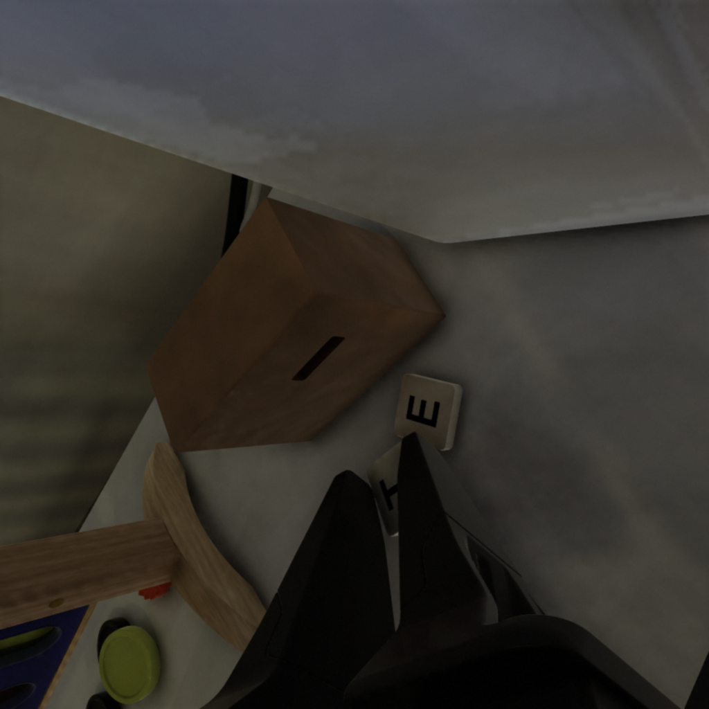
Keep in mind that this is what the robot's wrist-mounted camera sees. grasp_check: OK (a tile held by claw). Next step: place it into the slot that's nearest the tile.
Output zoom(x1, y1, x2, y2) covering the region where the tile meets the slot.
zoom(230, 250, 460, 480)
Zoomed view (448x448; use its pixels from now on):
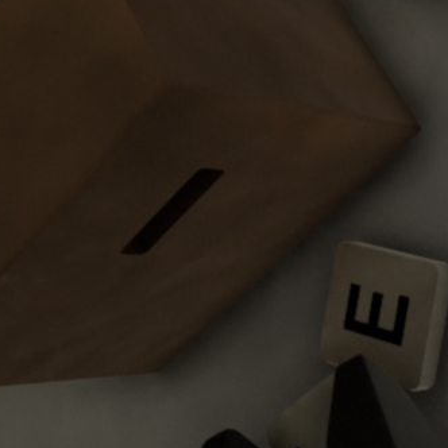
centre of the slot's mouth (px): (170, 213)
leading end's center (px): (312, 394)
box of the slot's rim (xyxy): [117, 167, 226, 254]
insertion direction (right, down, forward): [-0.43, -0.79, 0.43]
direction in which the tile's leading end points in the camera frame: [-0.31, -0.84, 0.45]
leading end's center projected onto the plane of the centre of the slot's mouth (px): (217, 211)

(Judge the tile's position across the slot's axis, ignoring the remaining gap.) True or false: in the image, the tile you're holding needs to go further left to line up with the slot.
True

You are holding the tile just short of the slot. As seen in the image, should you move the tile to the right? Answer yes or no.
No

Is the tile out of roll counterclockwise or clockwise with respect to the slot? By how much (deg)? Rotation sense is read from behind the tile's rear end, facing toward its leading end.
8.7° counterclockwise

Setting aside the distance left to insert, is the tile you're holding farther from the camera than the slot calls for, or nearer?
Farther

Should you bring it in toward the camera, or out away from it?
In toward the camera

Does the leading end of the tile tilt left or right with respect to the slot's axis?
right

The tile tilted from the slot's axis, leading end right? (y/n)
yes
